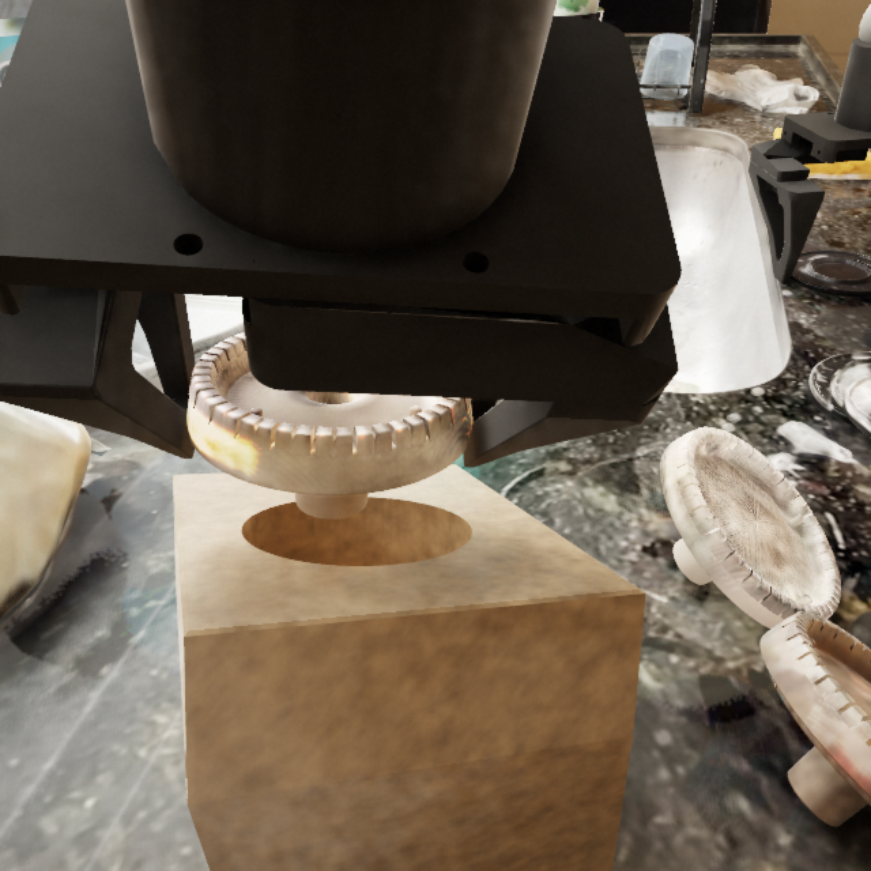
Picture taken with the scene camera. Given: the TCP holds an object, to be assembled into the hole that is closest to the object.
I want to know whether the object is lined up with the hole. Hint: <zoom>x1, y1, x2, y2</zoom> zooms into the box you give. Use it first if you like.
<zoom>100, 250, 640, 790</zoom>
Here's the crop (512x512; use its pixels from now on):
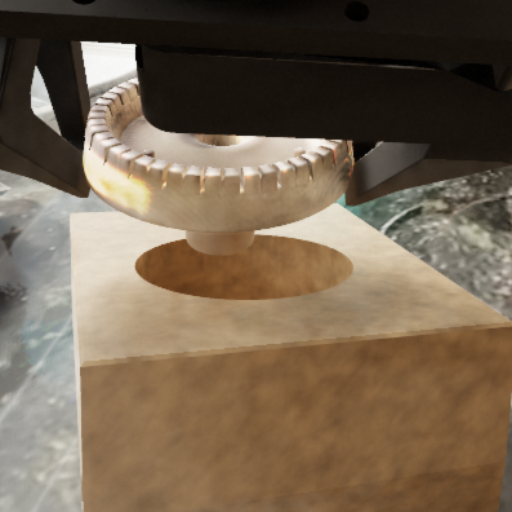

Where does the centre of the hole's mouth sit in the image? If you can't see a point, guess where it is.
(245, 262)

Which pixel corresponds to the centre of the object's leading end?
(220, 237)

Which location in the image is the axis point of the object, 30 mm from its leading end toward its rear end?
(221, 140)

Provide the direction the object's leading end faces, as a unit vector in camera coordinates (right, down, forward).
[-0.07, 0.88, 0.48]

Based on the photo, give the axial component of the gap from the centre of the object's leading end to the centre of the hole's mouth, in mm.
7.2 mm

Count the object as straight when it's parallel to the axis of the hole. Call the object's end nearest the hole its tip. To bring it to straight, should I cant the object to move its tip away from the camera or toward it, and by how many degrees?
Tip toward the camera, 18°
